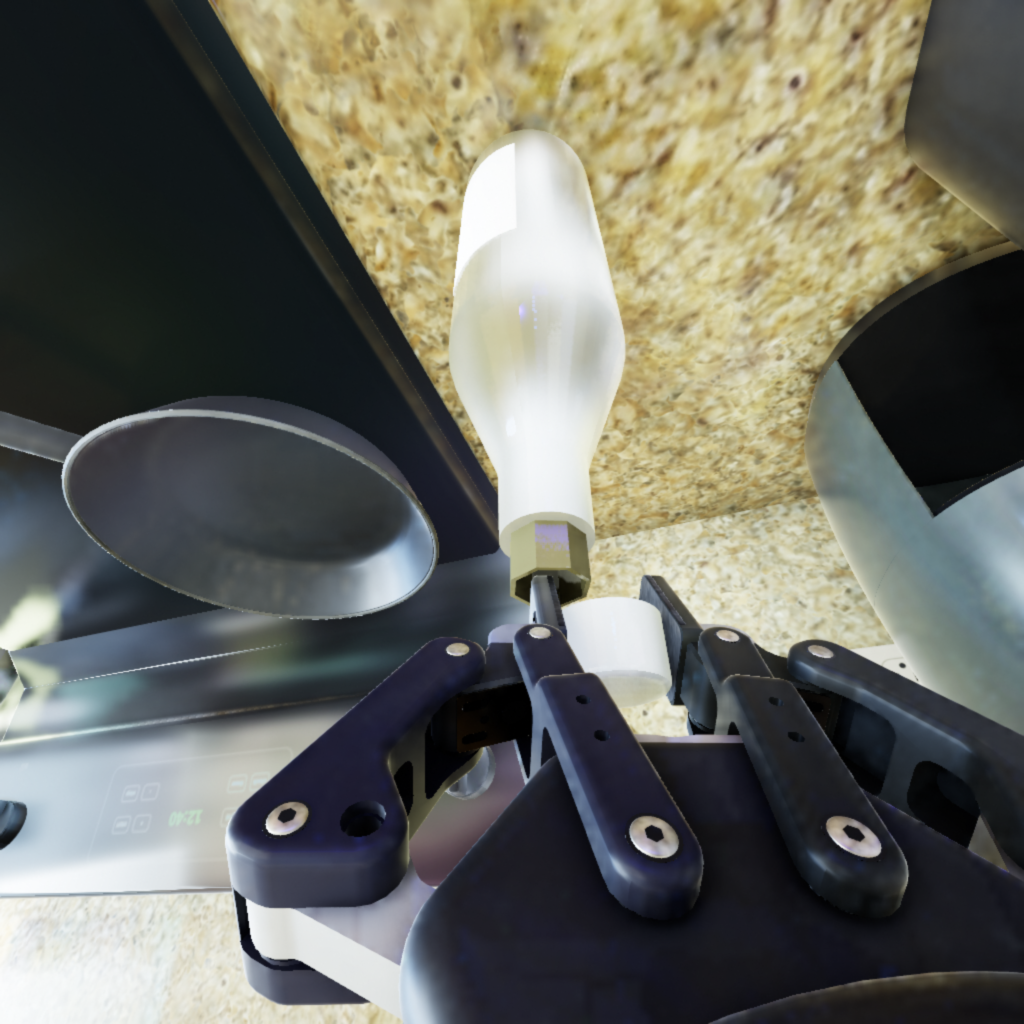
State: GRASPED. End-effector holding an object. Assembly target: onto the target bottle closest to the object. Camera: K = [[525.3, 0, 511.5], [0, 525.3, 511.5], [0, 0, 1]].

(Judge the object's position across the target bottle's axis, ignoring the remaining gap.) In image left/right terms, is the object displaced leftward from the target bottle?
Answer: No
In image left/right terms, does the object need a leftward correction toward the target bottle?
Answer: Yes
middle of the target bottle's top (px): [549, 588]
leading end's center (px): [605, 622]
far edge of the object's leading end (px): [605, 644]
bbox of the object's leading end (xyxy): [551, 597, 661, 644]
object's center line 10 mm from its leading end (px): [609, 656]
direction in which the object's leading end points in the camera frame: [-0.01, -0.80, 0.61]
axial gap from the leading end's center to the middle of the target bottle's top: 12 mm
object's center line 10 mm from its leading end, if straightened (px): [610, 656]
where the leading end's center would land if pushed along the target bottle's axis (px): [601, 586]
